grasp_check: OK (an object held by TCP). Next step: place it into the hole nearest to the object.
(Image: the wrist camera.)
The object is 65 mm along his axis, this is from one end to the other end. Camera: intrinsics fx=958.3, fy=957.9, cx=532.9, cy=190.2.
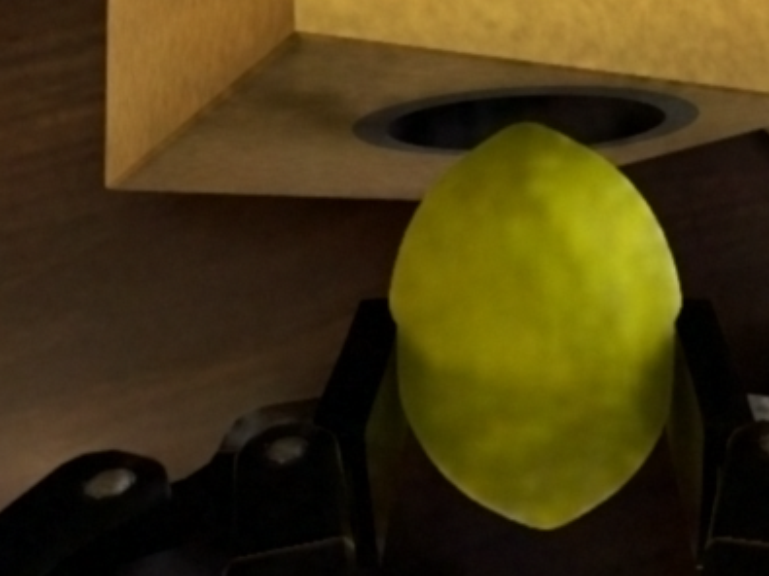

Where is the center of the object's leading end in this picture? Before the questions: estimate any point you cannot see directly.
(525, 122)
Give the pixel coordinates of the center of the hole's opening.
(525, 127)
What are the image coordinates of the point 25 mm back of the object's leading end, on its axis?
(532, 278)
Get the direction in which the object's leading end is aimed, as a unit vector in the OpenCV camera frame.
[-0.05, -1.00, 0.00]
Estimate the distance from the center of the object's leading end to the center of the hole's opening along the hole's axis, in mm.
2.3
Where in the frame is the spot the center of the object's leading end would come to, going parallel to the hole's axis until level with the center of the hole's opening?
(524, 107)
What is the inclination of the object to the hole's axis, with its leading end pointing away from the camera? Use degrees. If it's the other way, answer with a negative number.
-8
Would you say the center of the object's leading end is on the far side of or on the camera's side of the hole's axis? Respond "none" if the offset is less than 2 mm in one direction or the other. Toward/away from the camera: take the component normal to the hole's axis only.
camera's side
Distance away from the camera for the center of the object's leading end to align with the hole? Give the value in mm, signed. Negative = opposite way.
15.0
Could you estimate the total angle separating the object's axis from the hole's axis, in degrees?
8
